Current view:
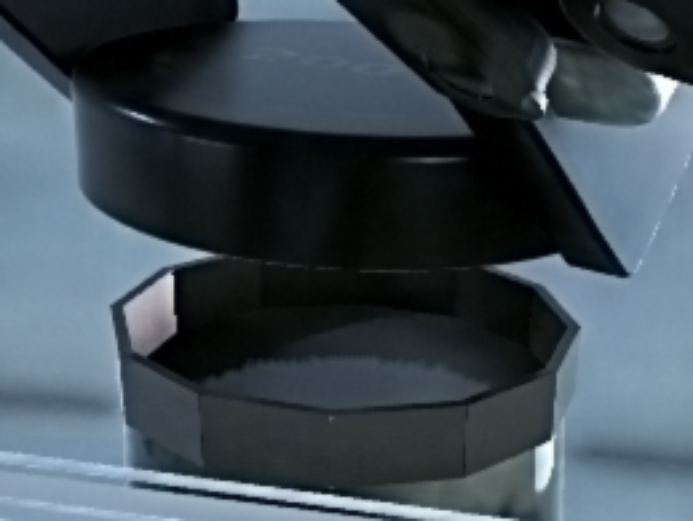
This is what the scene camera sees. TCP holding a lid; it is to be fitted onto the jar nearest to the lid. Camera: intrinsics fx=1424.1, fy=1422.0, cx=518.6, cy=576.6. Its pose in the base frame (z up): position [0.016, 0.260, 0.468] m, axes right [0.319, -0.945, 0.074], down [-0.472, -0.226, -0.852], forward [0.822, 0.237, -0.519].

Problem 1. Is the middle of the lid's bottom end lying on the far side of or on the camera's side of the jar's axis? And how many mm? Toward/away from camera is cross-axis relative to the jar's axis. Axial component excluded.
Far side, 1.7 mm
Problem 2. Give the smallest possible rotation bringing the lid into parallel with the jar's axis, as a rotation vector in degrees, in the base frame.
[0, -1, 0]
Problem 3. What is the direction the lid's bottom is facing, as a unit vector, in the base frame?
[-0.01, -0.01, -1.00]
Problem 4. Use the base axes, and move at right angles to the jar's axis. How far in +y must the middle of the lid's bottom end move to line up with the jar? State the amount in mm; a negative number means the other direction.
0.3
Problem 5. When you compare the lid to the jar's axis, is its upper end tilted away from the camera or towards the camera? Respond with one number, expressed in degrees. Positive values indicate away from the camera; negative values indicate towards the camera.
0.7
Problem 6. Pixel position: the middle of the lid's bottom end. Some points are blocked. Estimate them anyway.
(360,183)
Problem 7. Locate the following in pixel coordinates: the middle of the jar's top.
(348,314)
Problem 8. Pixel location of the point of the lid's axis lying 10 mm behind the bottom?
(361,88)
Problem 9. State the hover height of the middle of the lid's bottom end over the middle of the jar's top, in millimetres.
14.4 mm
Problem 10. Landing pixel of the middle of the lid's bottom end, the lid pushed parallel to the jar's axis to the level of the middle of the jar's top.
(358,309)
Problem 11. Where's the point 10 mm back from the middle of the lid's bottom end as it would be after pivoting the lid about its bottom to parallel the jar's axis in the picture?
(361,88)
